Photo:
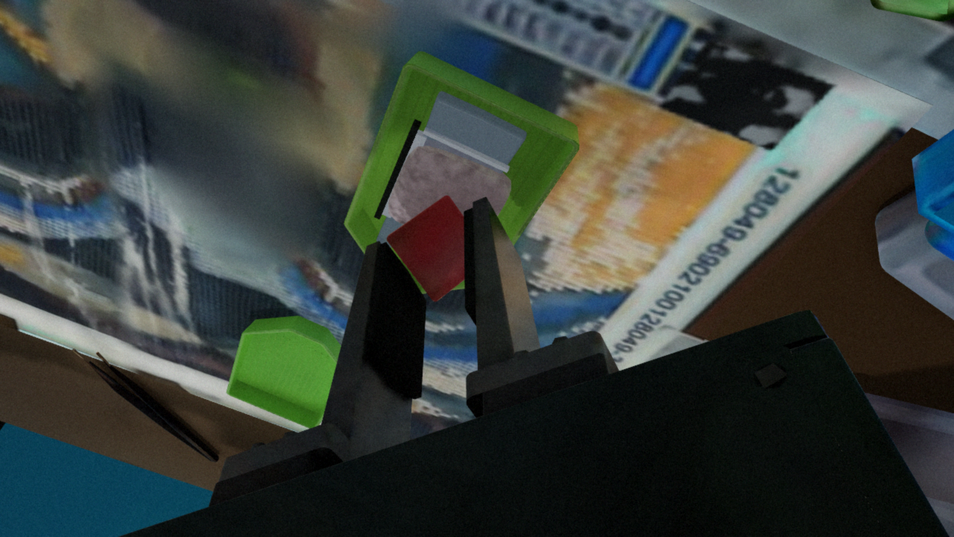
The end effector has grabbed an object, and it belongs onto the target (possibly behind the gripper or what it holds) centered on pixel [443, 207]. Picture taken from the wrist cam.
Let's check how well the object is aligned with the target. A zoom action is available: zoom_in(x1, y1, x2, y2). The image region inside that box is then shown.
zoom_in(330, 60, 580, 310)
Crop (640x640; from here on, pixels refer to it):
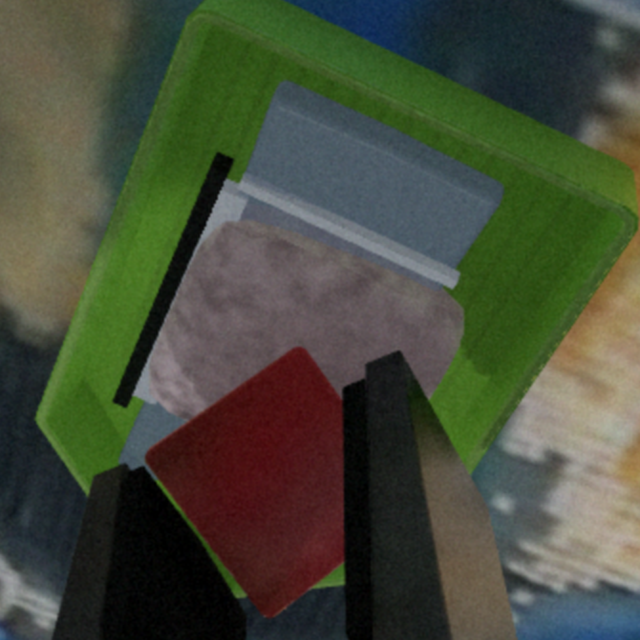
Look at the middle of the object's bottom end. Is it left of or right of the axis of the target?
right
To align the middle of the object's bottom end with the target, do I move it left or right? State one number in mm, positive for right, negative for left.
-3.6
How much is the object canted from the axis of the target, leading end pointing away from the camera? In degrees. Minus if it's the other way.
+29
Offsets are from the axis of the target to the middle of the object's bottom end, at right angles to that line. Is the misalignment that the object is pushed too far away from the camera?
Yes
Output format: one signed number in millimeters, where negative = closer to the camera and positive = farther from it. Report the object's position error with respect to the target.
2.8
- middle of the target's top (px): (289, 377)
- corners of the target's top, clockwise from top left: (216, 233), (456, 344), (353, 502), (139, 406)
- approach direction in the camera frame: [0.24, -0.76, 0.60]
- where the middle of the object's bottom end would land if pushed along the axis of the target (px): (314, 403)
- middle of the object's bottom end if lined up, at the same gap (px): (259, 456)
